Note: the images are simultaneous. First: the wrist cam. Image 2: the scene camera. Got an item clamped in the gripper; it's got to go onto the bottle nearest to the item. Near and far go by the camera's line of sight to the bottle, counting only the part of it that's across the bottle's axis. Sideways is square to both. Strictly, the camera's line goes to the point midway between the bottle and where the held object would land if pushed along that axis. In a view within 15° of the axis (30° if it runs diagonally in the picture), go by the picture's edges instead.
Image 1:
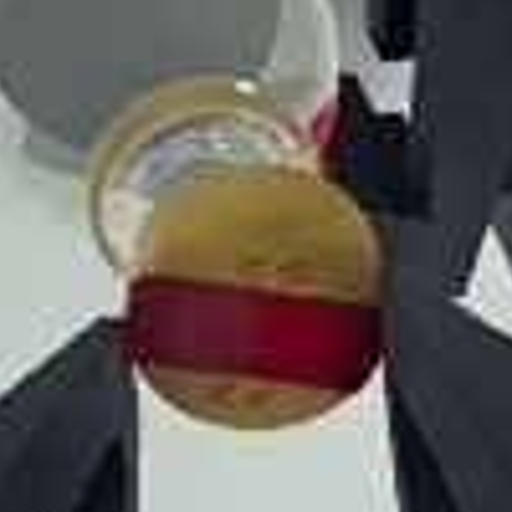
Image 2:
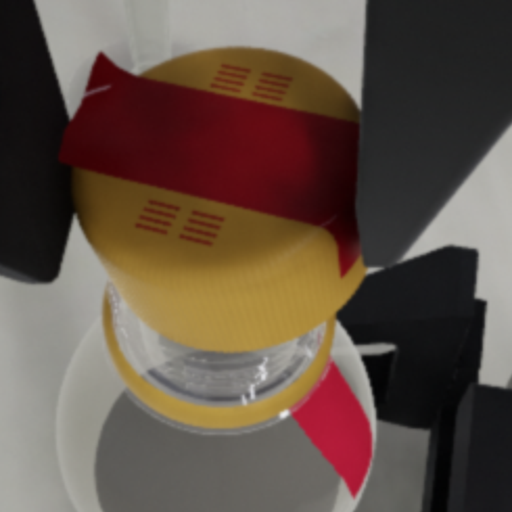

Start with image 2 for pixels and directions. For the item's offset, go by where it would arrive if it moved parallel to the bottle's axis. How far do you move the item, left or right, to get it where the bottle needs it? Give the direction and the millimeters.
2.2 mm left
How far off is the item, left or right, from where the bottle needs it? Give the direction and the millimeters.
2.2 mm right
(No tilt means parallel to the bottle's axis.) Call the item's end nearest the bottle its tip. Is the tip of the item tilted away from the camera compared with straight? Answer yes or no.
no
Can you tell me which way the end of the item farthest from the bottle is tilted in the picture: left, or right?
Left
